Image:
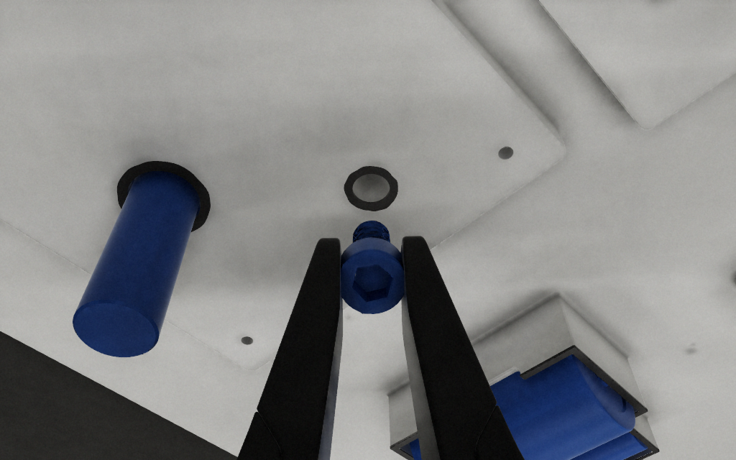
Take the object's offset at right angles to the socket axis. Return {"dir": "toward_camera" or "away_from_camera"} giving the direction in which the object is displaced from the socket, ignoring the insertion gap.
{"dir": "away_from_camera"}
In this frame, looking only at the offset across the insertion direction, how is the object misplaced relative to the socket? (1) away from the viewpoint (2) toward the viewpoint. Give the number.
1
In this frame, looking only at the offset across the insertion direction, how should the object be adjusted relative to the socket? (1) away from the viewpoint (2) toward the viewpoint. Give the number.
2
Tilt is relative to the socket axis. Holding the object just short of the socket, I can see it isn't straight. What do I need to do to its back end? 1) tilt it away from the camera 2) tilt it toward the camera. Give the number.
1
